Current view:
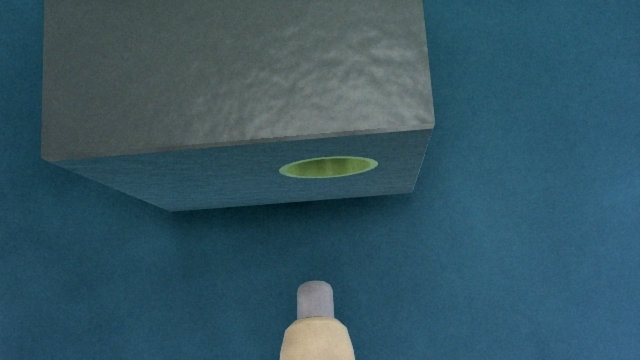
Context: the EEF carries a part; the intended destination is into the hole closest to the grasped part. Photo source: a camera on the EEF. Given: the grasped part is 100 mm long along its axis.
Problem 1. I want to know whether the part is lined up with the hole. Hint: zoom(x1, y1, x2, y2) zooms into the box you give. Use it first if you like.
zoom(140, 10, 480, 350)
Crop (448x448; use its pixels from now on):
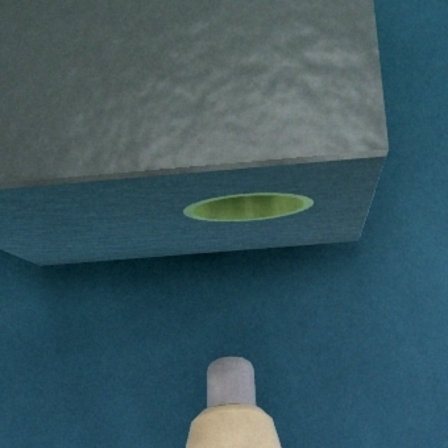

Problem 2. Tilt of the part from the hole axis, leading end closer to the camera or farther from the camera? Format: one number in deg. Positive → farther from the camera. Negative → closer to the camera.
16

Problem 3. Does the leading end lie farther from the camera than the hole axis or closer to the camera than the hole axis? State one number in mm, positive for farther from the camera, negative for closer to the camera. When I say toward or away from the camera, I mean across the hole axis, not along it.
0

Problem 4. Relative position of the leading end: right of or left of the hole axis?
left

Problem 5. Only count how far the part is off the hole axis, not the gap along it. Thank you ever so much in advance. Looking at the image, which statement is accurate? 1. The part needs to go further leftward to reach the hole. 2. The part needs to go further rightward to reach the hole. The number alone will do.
2

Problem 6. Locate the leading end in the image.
(230, 360)

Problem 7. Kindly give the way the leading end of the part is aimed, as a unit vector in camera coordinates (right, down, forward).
[-0.03, -0.89, 0.46]

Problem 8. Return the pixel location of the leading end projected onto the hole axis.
(258, 358)

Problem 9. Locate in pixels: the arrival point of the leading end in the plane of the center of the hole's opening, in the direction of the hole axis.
(220, 209)
